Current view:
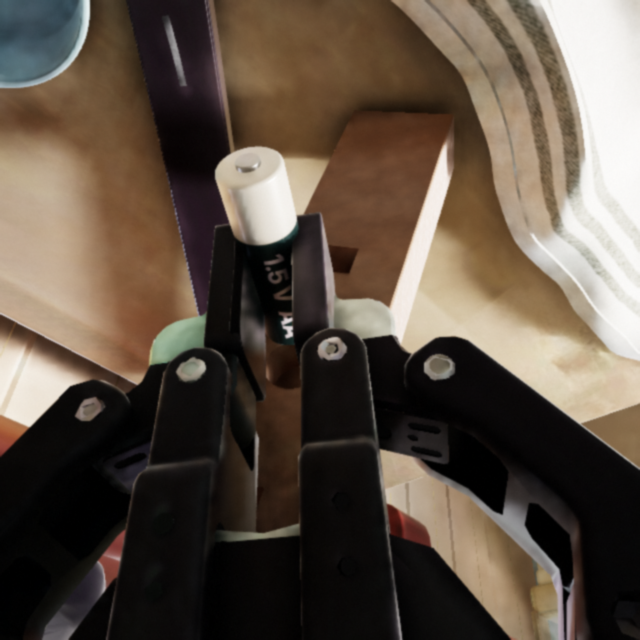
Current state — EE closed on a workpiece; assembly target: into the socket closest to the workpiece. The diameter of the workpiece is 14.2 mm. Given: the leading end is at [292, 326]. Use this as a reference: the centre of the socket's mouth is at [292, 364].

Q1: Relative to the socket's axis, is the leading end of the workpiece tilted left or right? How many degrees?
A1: left, 1 degree
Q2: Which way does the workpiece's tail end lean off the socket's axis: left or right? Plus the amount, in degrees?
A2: right, 1 degree
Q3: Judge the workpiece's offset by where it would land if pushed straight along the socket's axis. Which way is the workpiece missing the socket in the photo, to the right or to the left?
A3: It's missing it to the right.
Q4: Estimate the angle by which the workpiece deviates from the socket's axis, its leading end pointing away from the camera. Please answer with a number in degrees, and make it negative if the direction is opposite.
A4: -2
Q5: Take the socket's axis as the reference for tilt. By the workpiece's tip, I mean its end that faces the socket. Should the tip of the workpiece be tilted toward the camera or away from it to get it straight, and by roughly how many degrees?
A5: Away from the camera, 2°
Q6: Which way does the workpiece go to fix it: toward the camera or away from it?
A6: Toward the camera, 2.2 mm.
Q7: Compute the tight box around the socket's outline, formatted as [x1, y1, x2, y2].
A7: [264, 341, 321, 388]
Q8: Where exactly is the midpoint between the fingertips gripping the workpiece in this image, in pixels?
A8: [276, 249]
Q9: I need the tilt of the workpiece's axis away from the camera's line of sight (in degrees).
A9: 43 degrees
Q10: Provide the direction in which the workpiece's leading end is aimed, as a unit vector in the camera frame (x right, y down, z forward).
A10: [0.15, 0.67, 0.73]
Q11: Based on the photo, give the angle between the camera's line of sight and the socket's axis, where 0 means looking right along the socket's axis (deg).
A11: 38 degrees
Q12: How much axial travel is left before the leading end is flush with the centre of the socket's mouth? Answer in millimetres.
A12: 12.3 mm
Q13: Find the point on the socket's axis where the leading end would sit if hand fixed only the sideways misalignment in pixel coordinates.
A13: [283, 336]
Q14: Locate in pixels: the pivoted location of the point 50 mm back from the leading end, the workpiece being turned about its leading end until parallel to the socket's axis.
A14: [246, 166]
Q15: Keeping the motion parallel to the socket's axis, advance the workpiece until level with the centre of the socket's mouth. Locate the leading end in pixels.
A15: [301, 355]
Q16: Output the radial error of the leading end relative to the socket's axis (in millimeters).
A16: 3.6 mm
